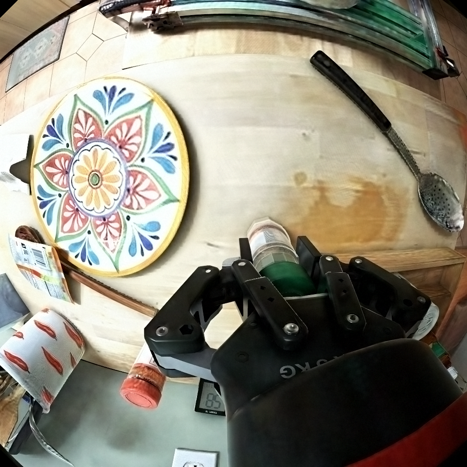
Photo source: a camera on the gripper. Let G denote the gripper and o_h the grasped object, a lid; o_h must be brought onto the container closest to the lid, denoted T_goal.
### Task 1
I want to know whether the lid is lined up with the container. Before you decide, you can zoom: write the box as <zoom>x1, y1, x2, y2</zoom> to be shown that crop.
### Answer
<zoom>230, 240, 330, 340</zoom>
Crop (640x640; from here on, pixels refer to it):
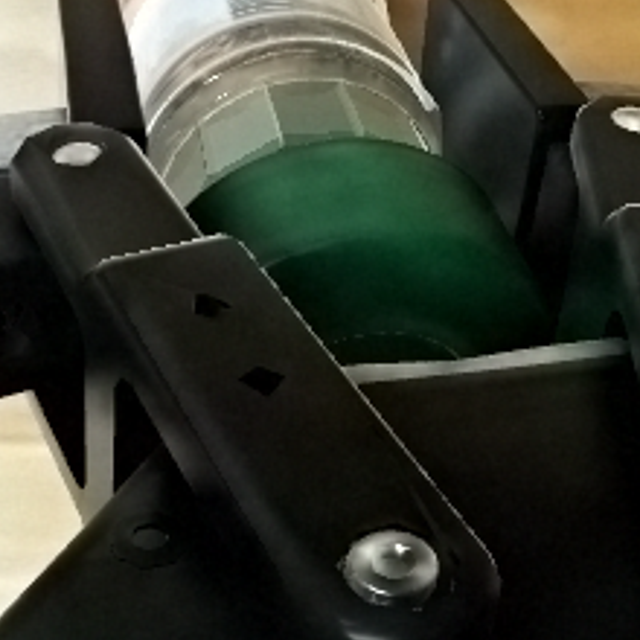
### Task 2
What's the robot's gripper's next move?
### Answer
Tilt the lid's rear end 9 degrees closer to the camera, pivoting on its leading end. Shift the lid 2.2 mm farther from the camera. Then guide it straight on.
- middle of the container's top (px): [318, 269]
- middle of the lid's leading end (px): [325, 293]
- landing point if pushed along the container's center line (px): [313, 253]
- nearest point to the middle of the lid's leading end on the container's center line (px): [330, 309]
